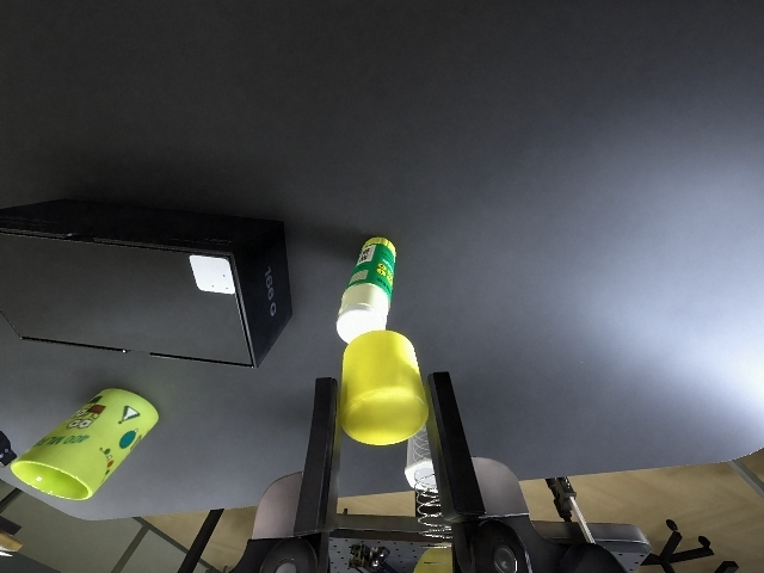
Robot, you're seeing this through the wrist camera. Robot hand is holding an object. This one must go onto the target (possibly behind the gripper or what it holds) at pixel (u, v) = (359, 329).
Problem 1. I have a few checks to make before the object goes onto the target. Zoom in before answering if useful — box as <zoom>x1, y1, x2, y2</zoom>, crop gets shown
<zoom>330, 240, 530, 440</zoom>
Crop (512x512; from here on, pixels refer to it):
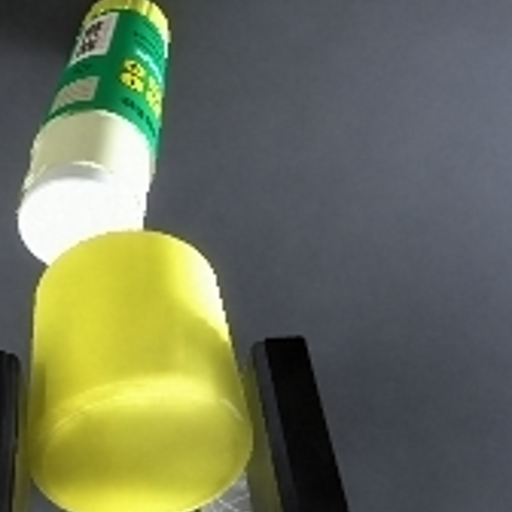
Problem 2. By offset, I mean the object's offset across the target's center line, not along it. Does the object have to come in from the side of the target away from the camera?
No
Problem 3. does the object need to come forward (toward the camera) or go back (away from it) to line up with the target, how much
back, 6.3 mm
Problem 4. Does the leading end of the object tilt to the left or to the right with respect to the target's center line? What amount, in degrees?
9° left
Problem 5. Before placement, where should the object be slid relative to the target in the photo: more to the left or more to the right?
It should be slid more to the left.
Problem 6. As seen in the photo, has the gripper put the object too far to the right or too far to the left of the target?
It has put it too far to the right.
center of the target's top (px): [76, 228]
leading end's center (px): [127, 300]
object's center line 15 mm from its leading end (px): [133, 373]
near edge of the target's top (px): [84, 179]
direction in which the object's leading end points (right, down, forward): [-0.07, -0.49, 0.87]
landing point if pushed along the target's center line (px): [137, 215]
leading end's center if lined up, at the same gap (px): [54, 314]
